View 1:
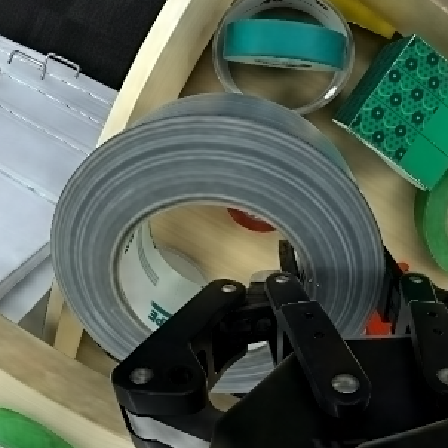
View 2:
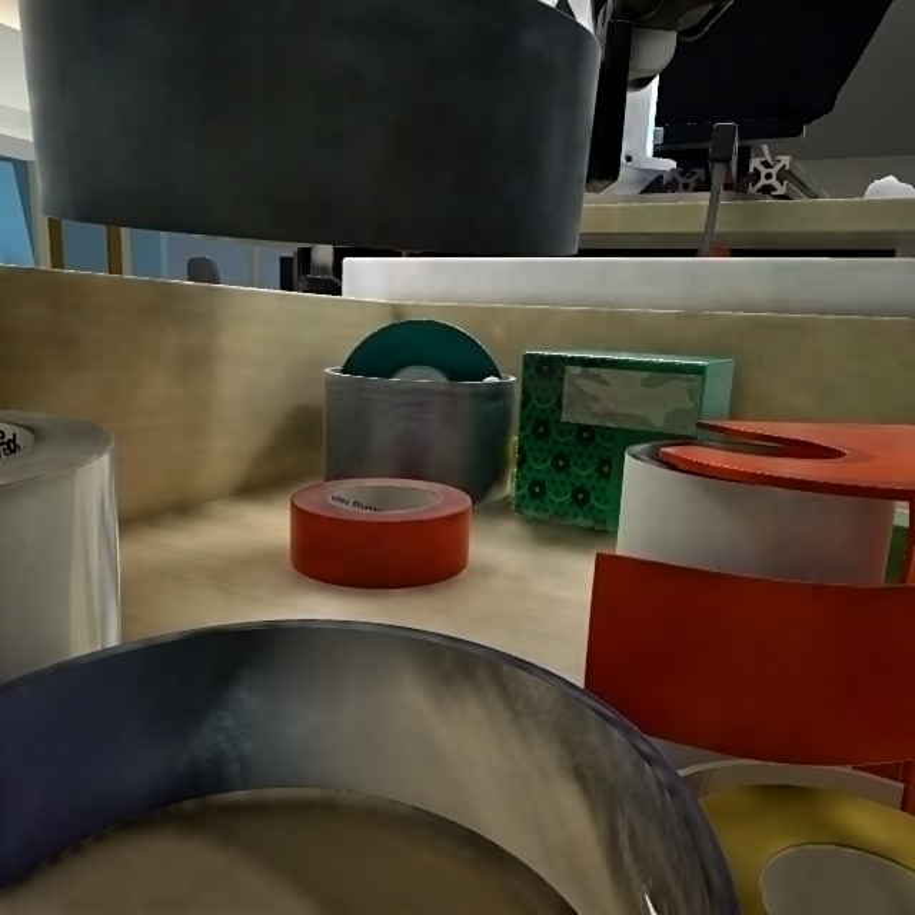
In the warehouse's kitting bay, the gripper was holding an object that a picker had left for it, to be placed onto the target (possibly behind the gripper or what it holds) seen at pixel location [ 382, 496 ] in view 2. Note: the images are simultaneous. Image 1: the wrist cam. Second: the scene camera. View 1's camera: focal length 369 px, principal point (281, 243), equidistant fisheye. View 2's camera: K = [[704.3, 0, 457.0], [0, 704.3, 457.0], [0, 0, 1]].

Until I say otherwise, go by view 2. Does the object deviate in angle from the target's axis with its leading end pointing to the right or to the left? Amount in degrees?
left, 1°

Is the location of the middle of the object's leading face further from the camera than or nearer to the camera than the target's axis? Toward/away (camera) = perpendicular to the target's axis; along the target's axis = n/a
further

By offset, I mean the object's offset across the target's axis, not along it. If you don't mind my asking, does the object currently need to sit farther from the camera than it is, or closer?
closer

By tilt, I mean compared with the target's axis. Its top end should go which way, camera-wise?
Away from the camera.
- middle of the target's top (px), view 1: (262, 197)
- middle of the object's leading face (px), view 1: (222, 231)
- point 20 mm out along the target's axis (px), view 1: (261, 206)
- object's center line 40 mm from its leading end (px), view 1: (212, 279)
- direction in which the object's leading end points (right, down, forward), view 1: [-0.03, -0.52, 0.85]
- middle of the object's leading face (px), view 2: (327, 233)
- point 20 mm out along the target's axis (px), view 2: (383, 430)
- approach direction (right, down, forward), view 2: [-0.04, 0.98, 0.20]
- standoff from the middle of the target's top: 0.0749 m
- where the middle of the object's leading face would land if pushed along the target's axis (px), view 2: (326, 490)
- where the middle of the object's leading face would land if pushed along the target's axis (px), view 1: (238, 190)
